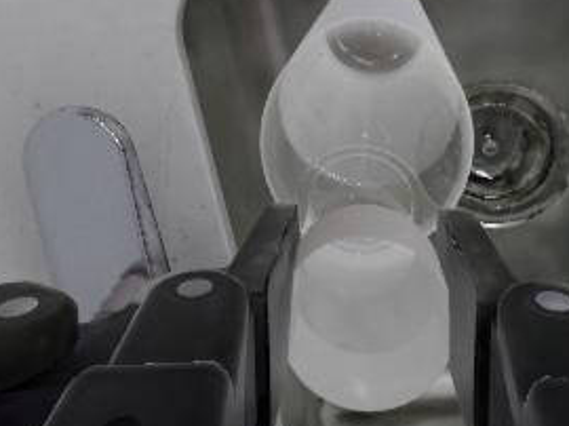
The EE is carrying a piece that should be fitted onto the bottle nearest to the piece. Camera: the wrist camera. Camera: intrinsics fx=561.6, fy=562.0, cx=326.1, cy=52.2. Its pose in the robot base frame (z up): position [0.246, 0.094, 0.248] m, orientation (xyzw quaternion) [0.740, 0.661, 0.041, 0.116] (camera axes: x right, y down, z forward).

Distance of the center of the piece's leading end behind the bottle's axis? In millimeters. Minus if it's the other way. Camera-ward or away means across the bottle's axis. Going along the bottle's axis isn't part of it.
-3

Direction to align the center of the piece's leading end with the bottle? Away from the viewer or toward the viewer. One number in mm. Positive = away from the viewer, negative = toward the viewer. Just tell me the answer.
+3

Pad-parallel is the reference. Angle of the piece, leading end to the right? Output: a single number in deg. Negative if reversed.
0

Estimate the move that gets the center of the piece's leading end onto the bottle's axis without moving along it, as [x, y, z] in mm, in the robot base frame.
[2.6, -2.5, 0.0]

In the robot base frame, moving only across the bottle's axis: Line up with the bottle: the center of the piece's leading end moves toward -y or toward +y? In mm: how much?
-y, 3 mm

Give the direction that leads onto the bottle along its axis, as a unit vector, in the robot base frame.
[0.00, 0.00, -1.00]

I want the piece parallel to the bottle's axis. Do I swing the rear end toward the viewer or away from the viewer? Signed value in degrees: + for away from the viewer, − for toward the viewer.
+12

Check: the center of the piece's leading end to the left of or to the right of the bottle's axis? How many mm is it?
Right, 2 mm

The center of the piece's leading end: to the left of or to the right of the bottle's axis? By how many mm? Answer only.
Right, 2 mm

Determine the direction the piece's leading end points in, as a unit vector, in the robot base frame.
[0.20, -0.05, -0.98]

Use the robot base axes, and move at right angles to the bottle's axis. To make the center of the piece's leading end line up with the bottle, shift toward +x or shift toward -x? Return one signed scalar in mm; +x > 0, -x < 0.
+3

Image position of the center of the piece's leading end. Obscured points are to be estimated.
[365, 279]

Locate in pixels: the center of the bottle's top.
[360, 209]

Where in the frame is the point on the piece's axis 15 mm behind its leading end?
[365, 317]

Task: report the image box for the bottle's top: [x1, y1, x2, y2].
[295, 148, 426, 267]

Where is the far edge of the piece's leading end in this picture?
[361, 353]

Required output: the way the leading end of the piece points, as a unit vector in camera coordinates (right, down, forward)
[0.07, -0.03, 1.00]

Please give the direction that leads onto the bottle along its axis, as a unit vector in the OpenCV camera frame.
[0.09, -0.23, 0.97]

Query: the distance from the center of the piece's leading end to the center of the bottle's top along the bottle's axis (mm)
33 mm

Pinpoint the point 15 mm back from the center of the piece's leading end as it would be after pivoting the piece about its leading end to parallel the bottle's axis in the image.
[363, 334]

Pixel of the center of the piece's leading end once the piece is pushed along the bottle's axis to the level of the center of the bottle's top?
[368, 199]
